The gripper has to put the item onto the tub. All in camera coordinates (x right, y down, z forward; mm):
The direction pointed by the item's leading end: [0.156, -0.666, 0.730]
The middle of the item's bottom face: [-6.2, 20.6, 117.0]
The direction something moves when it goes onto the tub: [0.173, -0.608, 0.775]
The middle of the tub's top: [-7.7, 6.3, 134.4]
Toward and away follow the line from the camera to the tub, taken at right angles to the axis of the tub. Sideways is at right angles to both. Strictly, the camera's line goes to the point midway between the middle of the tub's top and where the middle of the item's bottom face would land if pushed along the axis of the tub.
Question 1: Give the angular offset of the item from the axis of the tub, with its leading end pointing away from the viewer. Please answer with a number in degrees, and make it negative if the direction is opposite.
-4
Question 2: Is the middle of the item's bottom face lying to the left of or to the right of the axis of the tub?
Right
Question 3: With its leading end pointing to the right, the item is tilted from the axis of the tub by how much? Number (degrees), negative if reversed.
-2
